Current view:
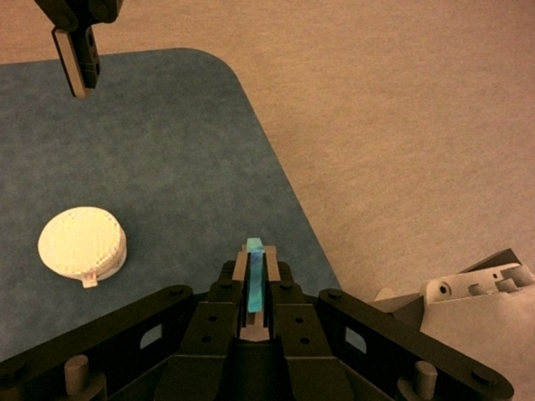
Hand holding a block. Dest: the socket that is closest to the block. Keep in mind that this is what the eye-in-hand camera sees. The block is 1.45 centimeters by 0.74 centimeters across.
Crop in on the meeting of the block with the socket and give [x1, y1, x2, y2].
[190, 230, 330, 370]
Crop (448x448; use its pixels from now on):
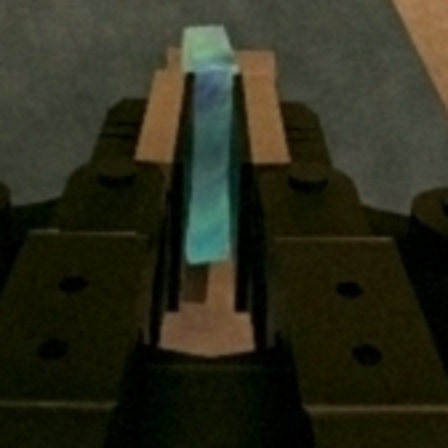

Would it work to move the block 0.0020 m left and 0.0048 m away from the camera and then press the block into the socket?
Not yet. Turn the block 10° clockwise, as seen from its back end. Then make that move, and push it straight in.

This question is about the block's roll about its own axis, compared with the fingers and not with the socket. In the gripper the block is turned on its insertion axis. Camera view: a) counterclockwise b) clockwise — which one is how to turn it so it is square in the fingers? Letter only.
b

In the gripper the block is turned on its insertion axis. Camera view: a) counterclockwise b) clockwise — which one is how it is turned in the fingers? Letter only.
a

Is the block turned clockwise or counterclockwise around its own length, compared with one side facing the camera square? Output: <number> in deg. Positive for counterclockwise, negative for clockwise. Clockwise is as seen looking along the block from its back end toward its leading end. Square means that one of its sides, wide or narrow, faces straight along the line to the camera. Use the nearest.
12

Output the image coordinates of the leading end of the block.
(201, 235)

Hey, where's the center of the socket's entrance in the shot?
(188, 270)

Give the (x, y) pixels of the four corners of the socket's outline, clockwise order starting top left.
(167, 240), (211, 241), (211, 303), (164, 302)

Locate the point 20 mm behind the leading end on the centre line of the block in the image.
(205, 149)

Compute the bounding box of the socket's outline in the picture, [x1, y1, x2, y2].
[164, 240, 211, 303]

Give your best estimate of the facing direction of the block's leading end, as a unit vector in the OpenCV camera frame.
[-0.05, 0.92, 0.39]

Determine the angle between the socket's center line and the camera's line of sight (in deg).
45

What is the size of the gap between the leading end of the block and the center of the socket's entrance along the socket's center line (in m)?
0.0141

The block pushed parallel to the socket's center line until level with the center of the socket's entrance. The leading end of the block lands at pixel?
(197, 290)
